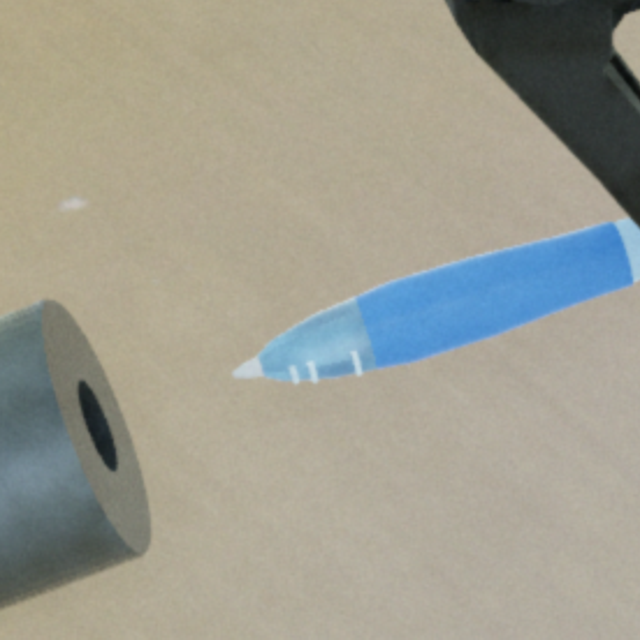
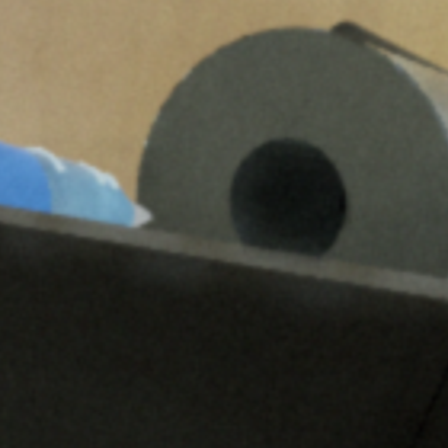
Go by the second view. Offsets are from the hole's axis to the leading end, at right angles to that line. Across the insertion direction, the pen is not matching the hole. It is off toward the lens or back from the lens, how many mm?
Back from the lens, 6 mm.

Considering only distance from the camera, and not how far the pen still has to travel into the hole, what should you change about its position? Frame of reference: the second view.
Move it closer to the camera

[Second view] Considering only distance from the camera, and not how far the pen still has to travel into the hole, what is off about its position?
It is too far from the camera

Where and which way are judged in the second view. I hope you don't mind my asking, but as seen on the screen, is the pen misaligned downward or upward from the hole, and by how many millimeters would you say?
Downward, 2 mm

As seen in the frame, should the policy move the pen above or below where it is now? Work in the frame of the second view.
Above

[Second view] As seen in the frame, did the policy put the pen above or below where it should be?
Below

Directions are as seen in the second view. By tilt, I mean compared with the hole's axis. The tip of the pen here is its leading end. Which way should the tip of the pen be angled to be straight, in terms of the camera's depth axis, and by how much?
Away from the camera, 9°

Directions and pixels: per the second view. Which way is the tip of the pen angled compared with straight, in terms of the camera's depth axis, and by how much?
Toward the camera, 9°
